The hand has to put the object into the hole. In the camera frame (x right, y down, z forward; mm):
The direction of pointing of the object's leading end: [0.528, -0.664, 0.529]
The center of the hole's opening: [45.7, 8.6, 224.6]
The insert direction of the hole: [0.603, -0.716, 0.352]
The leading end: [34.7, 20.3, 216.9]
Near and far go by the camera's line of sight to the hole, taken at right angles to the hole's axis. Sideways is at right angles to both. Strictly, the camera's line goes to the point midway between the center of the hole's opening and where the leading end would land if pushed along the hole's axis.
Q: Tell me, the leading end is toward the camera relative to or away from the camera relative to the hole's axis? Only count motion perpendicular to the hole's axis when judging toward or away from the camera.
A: Toward
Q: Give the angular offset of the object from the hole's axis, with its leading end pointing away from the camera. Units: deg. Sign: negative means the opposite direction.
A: 11
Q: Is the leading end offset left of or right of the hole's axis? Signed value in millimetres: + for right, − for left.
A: -1
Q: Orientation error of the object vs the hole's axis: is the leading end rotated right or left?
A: Left
